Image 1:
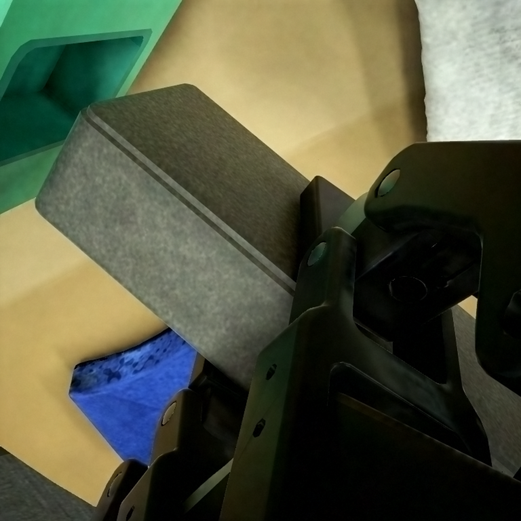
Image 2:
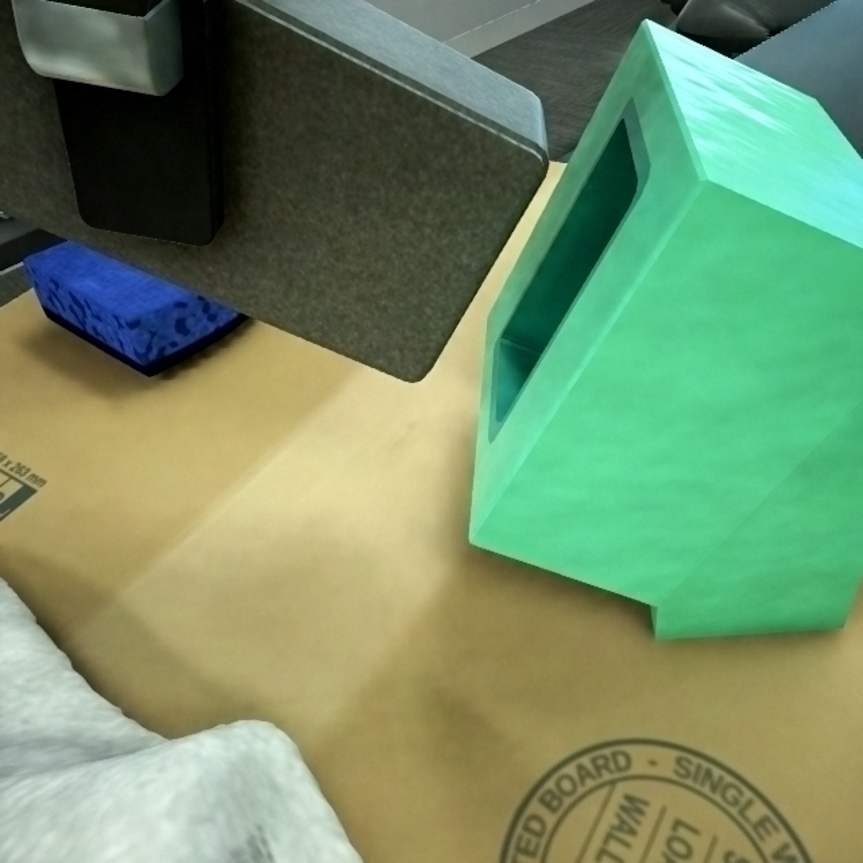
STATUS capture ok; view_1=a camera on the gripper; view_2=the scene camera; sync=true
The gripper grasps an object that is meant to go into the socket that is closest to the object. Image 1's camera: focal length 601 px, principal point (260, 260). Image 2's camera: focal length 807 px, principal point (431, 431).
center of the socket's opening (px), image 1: (66, 97)
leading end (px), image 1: (114, 136)
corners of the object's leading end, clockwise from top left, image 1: (81, 98), (187, 79), (137, 162), (26, 206)
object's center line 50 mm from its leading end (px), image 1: (272, 267)
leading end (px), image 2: (484, 250)
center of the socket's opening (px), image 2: (556, 278)
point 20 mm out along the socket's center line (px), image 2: (459, 239)
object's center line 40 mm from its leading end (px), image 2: (280, 155)
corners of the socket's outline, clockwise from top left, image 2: (622, 113), (640, 190), (494, 433), (500, 338)
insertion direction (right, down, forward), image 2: [0.93, 0.33, 0.17]
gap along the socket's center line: 14.9 mm
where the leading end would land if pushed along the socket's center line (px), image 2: (556, 279)
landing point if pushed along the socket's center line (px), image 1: (66, 97)
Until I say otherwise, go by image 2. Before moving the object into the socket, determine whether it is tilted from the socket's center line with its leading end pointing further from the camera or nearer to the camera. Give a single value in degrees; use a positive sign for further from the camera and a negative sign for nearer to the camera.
3
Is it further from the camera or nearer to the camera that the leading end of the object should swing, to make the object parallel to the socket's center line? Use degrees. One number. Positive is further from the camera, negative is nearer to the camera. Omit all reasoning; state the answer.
-3
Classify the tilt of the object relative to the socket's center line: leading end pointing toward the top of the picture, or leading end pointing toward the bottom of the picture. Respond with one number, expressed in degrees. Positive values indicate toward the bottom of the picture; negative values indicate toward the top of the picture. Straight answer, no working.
3
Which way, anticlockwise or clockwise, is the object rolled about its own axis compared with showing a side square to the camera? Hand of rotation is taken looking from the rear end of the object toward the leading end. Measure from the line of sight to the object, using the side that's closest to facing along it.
clockwise
